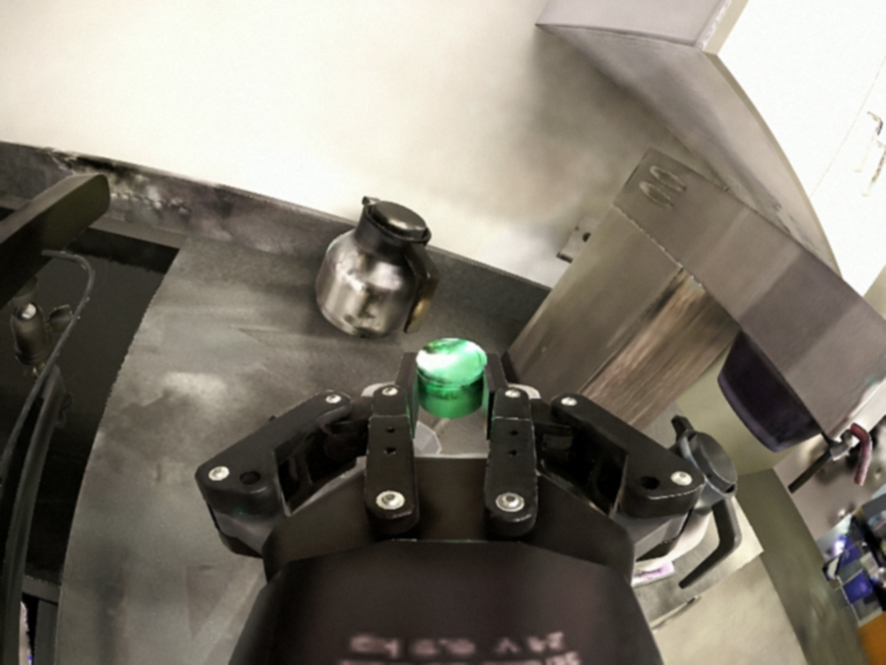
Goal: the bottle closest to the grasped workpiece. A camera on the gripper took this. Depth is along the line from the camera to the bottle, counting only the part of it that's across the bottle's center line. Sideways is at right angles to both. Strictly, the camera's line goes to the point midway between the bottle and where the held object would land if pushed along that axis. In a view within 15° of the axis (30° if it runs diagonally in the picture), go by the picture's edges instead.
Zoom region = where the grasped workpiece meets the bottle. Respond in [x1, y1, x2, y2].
[360, 310, 540, 490]
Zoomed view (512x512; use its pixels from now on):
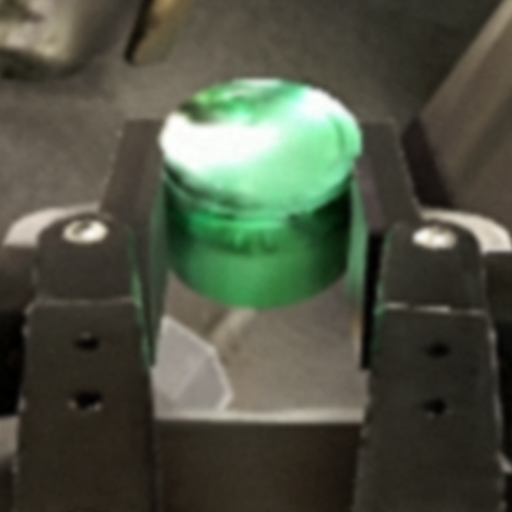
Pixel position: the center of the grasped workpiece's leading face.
(258,238)
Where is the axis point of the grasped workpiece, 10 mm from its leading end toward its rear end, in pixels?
(258,189)
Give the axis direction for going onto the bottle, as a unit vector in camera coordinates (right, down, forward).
[-0.45, 0.72, 0.53]
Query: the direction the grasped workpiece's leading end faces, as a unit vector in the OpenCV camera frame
[0.01, 0.82, 0.57]
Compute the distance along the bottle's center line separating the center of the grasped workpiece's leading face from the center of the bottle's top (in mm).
27.8
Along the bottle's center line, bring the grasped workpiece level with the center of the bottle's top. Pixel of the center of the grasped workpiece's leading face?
(183,341)
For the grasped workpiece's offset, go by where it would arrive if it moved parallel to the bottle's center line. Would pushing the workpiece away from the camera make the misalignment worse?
Yes
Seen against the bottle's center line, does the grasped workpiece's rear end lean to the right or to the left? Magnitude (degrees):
25 degrees left
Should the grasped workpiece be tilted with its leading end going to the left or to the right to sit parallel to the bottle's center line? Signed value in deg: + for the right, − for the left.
-25
